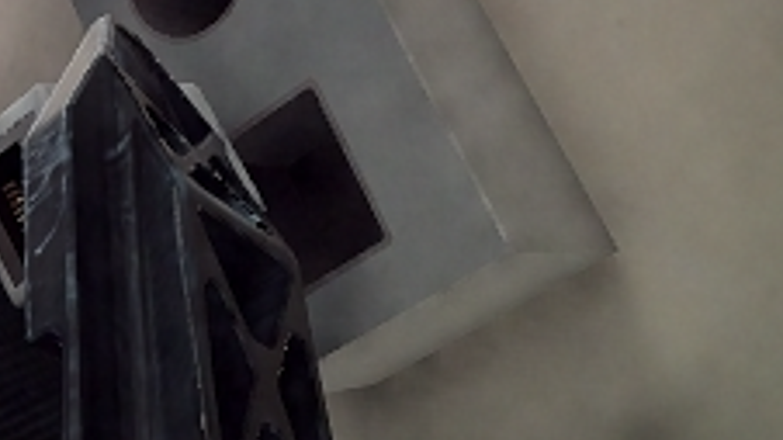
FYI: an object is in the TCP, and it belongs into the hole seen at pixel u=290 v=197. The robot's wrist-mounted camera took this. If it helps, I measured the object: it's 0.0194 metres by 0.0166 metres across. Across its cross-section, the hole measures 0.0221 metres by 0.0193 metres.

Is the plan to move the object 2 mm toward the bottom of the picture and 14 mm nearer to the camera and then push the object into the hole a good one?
No. Swing the object's back end 5° toward the top of the picture and 6° further from the camera, pivoting on its leading end. Then make that move, and push it straight in.
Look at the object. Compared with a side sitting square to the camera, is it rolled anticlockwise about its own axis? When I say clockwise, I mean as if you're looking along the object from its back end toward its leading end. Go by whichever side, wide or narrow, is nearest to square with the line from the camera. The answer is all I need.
Yes
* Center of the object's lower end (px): (186, 177)
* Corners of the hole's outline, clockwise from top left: (203, 160), (311, 84), (386, 238), (269, 309)
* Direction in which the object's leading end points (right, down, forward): [0.49, -0.01, 0.87]
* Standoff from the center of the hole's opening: 4 mm
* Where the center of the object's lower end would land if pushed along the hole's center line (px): (205, 178)
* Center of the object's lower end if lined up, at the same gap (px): (272, 196)
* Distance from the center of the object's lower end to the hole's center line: 14 mm
